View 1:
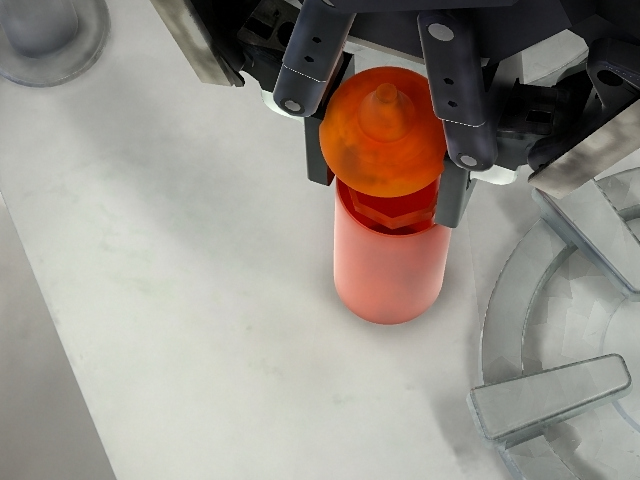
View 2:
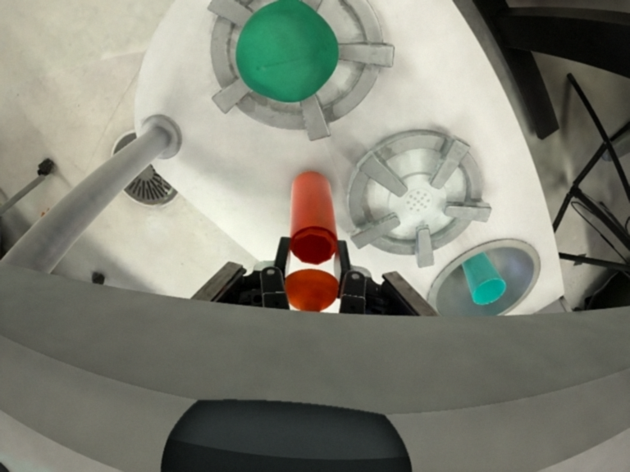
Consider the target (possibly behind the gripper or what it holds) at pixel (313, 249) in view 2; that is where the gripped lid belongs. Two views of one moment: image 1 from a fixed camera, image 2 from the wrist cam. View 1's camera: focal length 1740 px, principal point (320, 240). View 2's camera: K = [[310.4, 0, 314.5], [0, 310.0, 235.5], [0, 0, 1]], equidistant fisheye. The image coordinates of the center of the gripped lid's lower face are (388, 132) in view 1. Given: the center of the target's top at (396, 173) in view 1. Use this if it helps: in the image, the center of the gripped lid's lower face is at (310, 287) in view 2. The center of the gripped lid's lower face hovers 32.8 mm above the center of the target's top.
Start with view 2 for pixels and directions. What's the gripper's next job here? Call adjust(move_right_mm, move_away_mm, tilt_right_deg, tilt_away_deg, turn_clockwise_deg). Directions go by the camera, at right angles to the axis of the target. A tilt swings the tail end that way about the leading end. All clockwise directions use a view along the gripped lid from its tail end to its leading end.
adjust(0.3, -3.1, 0, -4, 0)
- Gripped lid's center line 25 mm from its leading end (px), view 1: (382, 97)
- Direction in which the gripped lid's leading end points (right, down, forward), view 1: [0.09, 0.29, 0.95]
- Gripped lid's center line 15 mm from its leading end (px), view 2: (309, 306)
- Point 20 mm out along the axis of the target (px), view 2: (312, 269)
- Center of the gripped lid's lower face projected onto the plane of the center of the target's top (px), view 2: (313, 252)
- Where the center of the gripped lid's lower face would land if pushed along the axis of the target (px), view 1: (392, 182)
